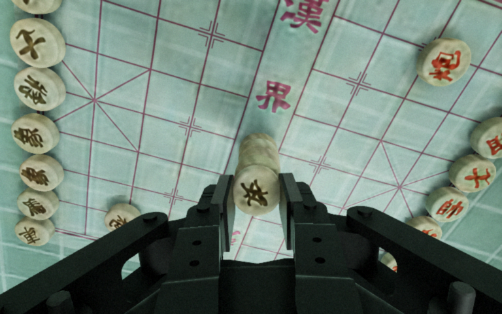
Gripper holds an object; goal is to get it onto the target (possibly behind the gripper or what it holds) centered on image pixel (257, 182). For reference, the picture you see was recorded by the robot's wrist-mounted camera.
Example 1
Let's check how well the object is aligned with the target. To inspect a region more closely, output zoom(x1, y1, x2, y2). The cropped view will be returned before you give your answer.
zoom(210, 140, 310, 240)
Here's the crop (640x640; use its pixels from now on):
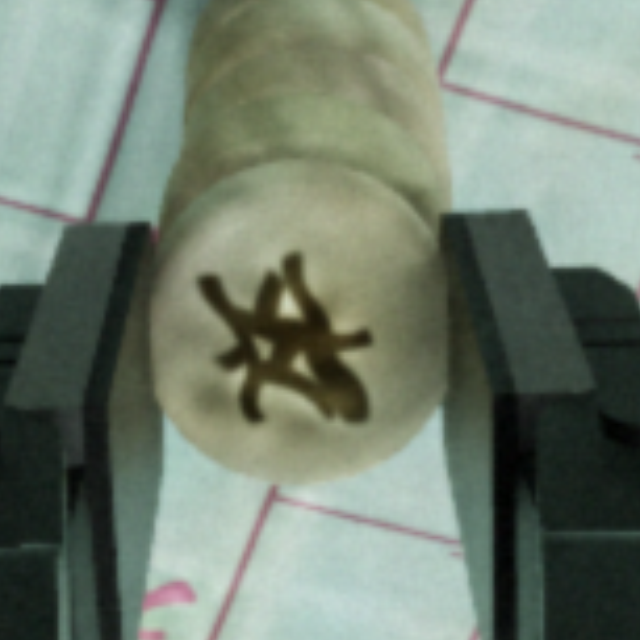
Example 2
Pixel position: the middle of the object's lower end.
(298, 301)
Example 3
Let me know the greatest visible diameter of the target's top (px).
292
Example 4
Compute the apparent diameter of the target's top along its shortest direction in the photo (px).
245
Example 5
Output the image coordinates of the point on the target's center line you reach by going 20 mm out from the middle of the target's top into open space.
(301, 415)
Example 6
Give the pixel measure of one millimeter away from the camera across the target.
9.9
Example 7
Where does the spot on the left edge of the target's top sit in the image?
(155, 269)
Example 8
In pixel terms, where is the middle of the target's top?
(302, 270)
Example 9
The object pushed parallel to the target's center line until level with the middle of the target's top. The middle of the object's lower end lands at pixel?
(298, 272)
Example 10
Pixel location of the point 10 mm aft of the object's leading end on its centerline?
(299, 342)
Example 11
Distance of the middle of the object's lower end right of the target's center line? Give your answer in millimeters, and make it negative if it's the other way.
-0.3
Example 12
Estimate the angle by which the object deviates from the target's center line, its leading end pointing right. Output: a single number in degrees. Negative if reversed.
-1
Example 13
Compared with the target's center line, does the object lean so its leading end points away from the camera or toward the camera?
Away
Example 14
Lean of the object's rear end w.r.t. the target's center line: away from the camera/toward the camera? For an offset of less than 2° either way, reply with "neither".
Toward
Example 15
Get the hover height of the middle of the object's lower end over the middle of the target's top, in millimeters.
4.4
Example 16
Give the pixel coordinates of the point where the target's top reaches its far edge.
(301, 390)
